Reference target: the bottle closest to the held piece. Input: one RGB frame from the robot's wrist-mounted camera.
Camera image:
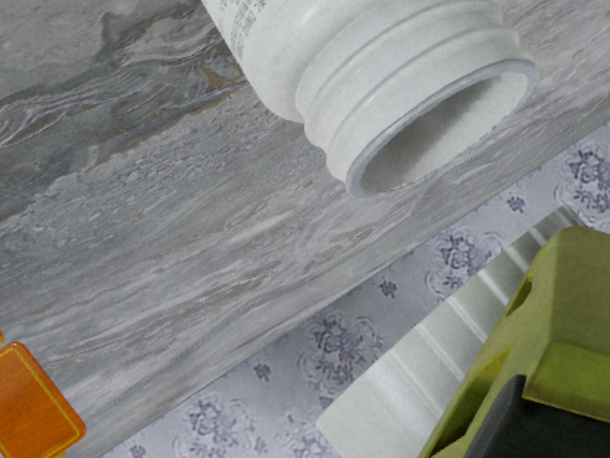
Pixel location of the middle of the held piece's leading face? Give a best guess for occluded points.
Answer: (443, 312)
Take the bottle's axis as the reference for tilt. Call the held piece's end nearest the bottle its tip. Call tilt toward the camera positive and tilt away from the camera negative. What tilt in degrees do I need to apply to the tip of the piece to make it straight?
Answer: -4°
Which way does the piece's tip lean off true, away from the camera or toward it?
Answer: Toward
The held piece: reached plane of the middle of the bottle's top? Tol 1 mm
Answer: no
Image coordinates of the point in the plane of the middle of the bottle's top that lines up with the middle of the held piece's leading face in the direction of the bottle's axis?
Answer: (345, 156)
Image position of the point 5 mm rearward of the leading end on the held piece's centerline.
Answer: (469, 343)
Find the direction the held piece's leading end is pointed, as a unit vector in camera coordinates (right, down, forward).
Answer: [-0.64, -0.73, 0.22]
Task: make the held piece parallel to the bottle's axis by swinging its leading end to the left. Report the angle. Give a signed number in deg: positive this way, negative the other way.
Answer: -8
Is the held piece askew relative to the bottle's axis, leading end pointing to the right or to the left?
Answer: left
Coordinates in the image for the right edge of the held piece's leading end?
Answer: (566, 204)
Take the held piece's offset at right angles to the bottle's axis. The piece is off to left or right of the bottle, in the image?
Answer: Left
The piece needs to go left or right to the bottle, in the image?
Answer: Right
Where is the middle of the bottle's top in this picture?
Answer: (445, 136)
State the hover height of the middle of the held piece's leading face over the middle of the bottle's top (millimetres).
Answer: 24.6 mm
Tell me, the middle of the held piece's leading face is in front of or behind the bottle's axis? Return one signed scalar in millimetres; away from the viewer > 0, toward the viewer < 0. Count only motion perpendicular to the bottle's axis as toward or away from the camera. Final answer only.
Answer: -18.4
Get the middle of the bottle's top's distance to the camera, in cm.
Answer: 12.9 cm
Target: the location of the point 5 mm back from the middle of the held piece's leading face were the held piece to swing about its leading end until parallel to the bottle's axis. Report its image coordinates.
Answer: (465, 346)
